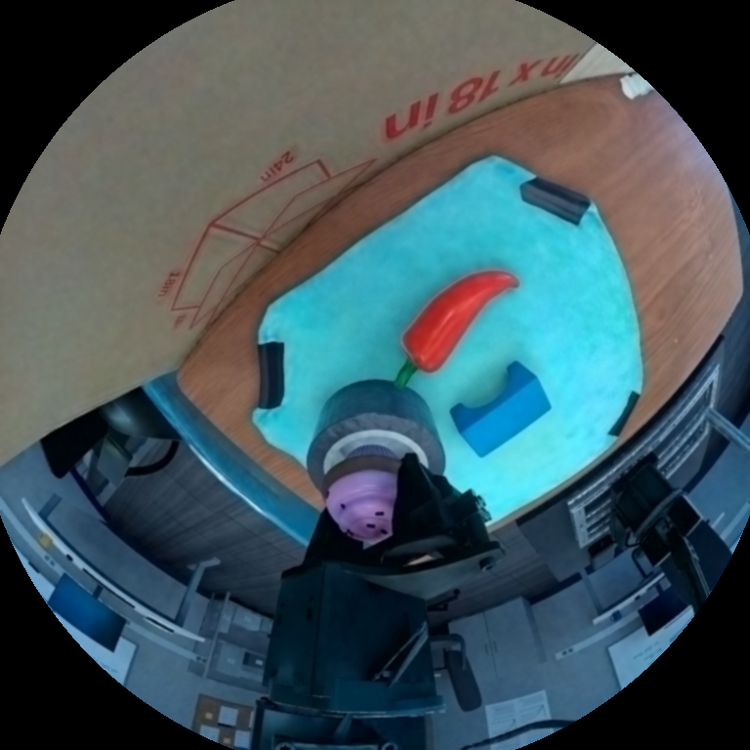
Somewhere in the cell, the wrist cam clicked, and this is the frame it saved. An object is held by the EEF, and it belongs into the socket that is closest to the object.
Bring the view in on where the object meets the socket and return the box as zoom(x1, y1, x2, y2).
zoom(260, 360, 480, 580)
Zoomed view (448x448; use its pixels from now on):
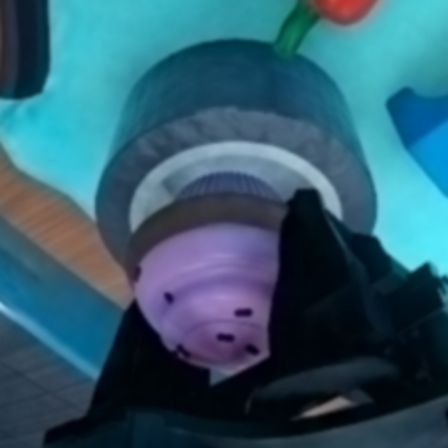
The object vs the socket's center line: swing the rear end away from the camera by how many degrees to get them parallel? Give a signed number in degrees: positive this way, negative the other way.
+1
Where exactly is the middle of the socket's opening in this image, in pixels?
(236, 227)
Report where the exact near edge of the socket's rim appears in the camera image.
(236, 154)
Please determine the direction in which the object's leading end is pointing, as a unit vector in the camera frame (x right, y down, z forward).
[-0.01, -0.40, 0.92]
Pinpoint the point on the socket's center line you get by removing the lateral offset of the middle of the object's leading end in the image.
(236, 230)
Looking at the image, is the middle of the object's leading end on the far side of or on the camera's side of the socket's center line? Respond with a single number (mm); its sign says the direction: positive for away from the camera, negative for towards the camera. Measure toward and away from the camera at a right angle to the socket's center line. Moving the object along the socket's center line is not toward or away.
-8
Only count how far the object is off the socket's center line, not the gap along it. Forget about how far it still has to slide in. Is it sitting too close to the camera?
Yes
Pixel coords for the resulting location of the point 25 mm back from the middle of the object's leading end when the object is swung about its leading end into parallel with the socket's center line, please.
(227, 278)
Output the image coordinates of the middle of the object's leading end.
(228, 211)
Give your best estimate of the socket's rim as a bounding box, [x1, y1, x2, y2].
[143, 154, 327, 285]
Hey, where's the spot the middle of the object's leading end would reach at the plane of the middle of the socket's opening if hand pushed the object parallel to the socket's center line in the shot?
(228, 207)
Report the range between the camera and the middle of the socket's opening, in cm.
16.6 cm
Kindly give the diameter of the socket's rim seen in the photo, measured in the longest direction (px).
184
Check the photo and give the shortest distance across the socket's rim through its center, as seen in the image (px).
130
